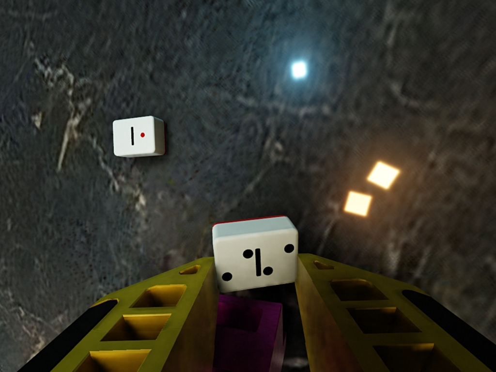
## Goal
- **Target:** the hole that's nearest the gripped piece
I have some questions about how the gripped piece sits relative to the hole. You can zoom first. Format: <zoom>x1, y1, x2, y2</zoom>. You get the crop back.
<zoom>130, 102, 400, 372</zoom>
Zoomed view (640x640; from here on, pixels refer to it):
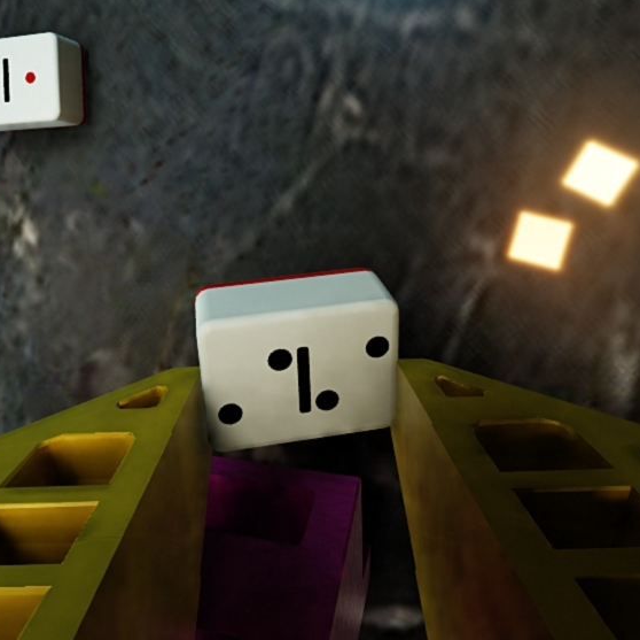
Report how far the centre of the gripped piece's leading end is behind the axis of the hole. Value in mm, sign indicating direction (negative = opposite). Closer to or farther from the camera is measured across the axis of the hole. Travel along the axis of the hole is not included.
-14.3
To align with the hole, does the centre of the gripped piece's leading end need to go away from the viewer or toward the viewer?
Away
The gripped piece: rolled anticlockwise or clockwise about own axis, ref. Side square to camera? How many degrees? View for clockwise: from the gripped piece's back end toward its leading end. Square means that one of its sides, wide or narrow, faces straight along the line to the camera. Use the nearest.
Anticlockwise, 8.6°
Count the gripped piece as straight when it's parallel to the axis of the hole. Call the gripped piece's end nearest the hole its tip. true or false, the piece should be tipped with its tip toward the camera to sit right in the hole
true
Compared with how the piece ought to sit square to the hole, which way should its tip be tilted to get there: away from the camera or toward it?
Toward it
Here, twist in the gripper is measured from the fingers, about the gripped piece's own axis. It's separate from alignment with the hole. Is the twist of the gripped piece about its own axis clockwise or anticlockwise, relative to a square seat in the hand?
Anticlockwise
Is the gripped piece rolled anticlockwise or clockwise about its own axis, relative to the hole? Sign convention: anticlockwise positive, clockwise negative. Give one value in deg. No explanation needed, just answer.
23.8
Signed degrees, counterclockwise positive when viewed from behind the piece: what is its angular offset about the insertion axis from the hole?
+23.8
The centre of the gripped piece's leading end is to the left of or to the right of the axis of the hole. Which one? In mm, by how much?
Right, 12.1 mm
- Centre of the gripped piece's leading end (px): (298, 414)
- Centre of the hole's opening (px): (234, 503)
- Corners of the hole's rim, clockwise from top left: (179, 469), (317, 490), (301, 545), (147, 518)
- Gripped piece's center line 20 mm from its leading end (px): (293, 302)
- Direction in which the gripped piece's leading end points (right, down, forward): [0.05, 0.95, 0.30]
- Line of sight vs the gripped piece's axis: 52.1°
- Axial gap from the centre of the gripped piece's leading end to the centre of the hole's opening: 27.5 mm
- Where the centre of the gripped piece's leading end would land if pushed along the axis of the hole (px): (304, 558)
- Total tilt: 4.8°
